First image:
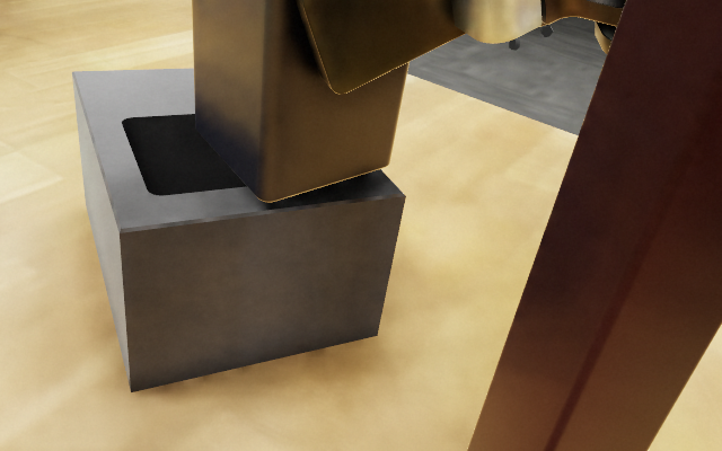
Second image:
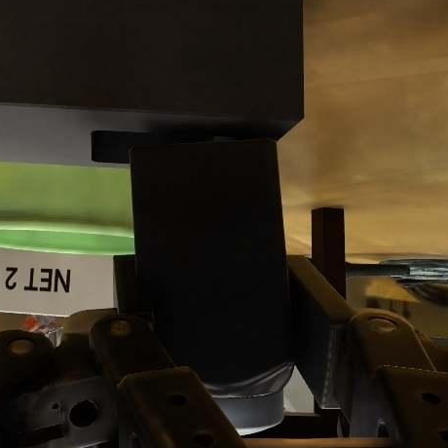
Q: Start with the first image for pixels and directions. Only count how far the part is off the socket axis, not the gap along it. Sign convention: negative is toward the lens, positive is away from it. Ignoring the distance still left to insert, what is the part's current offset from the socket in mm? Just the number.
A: -4.7
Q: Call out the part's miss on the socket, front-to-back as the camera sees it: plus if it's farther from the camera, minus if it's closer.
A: -4.7 mm
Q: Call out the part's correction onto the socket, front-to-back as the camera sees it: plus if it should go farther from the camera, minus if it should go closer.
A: +4.7 mm
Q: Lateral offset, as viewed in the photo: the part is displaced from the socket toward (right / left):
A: Right
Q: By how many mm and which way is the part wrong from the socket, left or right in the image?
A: 18.3 mm right
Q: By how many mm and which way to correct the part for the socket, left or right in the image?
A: 18.3 mm left
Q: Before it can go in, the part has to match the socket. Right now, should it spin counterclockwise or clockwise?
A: clockwise
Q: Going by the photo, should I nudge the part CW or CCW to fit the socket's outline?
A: Nudge it 11° CW.
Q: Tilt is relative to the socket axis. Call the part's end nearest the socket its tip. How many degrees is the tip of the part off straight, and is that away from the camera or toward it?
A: 5°, away from the camera
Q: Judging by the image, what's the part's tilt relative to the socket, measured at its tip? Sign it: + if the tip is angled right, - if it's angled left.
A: 2°
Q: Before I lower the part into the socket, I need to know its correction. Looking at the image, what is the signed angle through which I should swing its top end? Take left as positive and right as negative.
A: -2°
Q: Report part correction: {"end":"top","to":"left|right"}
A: {"end":"top","to":"right"}
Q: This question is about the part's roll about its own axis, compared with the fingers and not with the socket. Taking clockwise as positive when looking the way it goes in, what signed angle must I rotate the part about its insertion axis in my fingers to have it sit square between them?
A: 11°
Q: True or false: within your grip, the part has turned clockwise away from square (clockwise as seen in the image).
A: False
